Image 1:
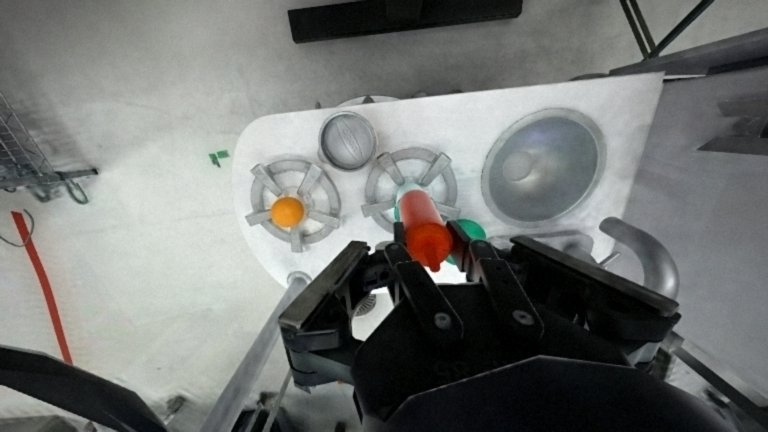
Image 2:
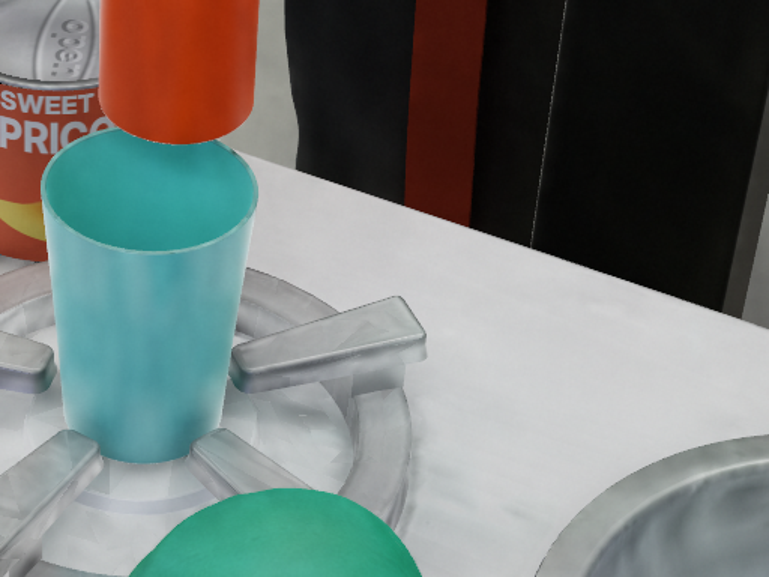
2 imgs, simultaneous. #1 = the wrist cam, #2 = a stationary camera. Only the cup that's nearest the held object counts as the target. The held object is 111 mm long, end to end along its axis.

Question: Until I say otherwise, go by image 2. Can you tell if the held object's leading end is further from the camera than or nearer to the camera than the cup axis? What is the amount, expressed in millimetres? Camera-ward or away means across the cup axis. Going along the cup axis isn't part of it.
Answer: 12.9 mm further

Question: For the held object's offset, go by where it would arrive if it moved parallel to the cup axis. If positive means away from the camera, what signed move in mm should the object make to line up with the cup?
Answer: -12.9 mm
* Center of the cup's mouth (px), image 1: [415, 212]
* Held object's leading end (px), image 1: [415, 205]
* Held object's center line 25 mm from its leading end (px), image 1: [417, 214]
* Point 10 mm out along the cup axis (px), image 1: [416, 215]
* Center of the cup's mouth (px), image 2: [150, 186]
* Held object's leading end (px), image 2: [176, 100]
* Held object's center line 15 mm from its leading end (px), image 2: [178, 44]
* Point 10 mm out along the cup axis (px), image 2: [151, 150]
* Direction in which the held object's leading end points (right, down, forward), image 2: [-0.08, 0.77, 0.64]
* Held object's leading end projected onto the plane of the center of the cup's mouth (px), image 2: [174, 153]
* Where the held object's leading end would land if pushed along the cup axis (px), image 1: [413, 201]

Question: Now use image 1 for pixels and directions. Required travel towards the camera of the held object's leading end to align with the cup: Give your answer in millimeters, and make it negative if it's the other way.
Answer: -13.8

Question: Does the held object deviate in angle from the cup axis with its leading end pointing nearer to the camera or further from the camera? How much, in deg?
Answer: 1 degree nearer
